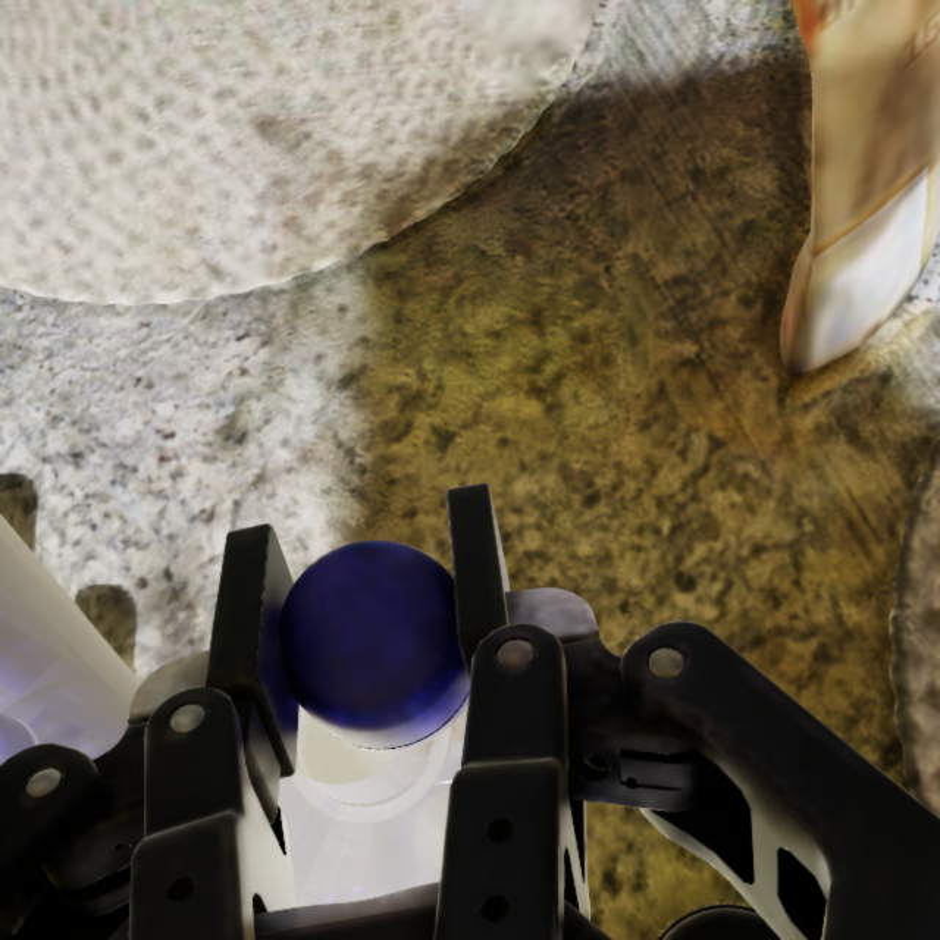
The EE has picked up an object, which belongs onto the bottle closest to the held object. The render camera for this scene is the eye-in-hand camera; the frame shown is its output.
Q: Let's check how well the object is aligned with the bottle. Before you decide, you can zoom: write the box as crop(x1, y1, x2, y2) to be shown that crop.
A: crop(170, 520, 590, 940)
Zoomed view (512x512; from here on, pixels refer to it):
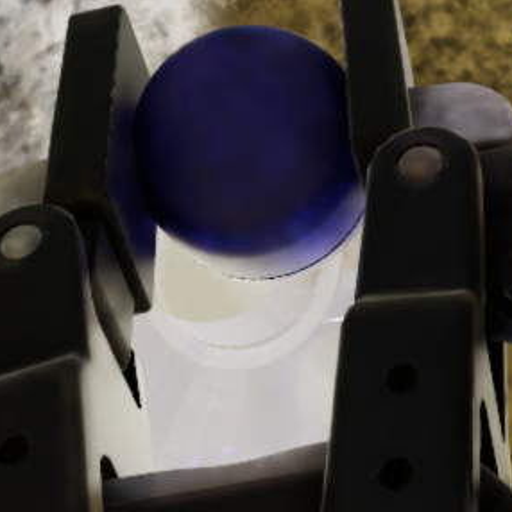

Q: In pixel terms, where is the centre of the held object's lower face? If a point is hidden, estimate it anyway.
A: (267, 169)

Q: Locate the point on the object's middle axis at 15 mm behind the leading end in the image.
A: (246, 141)

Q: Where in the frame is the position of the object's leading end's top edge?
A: (270, 62)

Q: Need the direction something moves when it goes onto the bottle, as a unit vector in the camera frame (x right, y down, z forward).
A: [0.14, 0.45, 0.88]

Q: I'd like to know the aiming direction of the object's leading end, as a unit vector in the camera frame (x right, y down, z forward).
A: [0.11, 0.40, 0.91]

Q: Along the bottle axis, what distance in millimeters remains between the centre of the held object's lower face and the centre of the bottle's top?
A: 5.0 mm

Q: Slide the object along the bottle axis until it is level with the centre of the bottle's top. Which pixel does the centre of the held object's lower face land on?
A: (275, 180)

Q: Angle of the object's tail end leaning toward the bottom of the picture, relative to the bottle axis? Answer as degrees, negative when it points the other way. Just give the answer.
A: 3

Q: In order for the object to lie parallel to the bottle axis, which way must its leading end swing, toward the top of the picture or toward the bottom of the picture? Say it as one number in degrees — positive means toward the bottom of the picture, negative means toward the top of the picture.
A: 3

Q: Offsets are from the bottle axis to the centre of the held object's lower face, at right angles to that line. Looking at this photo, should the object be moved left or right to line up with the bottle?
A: It should be moved left.

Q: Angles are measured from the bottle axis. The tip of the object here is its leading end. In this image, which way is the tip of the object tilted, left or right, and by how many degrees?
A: Left, 2 degrees

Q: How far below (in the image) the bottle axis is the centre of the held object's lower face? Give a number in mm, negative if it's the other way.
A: -6.2
